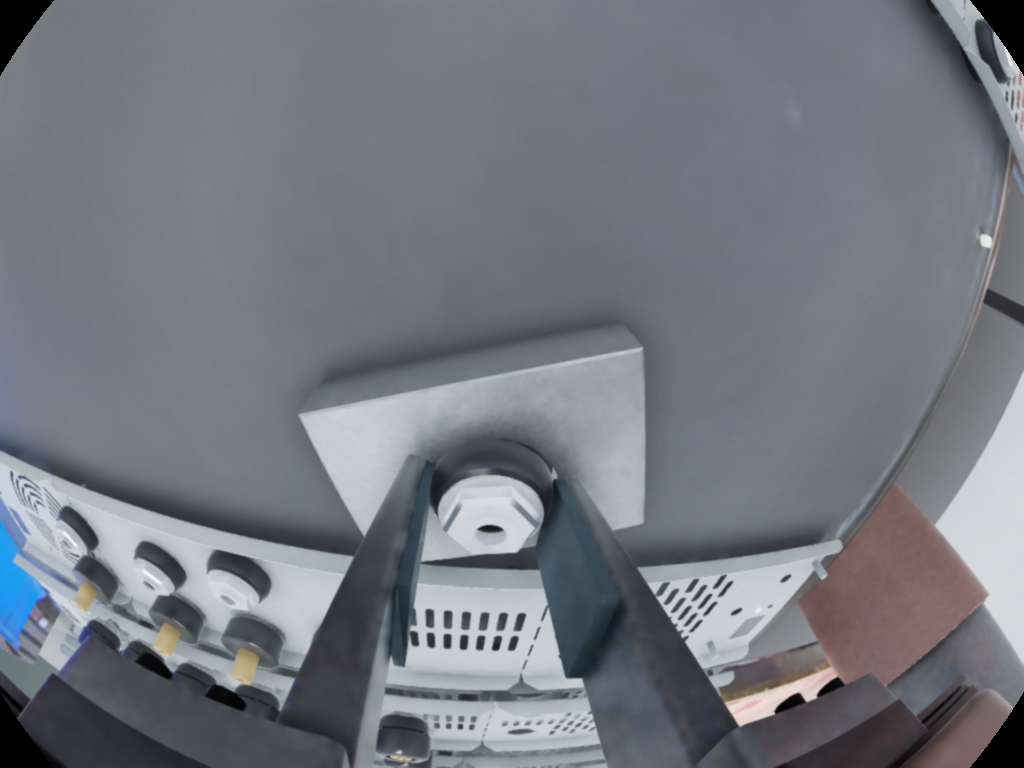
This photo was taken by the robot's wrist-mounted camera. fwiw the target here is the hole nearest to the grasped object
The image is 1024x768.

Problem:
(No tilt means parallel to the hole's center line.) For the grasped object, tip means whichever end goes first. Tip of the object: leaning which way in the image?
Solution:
Right

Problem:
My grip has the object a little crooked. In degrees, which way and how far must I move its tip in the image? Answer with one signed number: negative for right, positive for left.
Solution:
2°

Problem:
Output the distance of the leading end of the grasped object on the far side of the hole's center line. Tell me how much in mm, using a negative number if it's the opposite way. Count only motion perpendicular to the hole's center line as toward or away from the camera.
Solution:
-4.8

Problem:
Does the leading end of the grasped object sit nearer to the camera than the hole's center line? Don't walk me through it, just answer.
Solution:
Yes
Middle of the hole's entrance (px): (493, 491)
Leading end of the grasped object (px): (491, 487)
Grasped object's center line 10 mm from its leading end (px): (490, 518)
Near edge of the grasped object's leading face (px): (489, 439)
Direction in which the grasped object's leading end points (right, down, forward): [-0.02, -0.49, 0.87]
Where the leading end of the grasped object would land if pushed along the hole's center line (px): (491, 477)
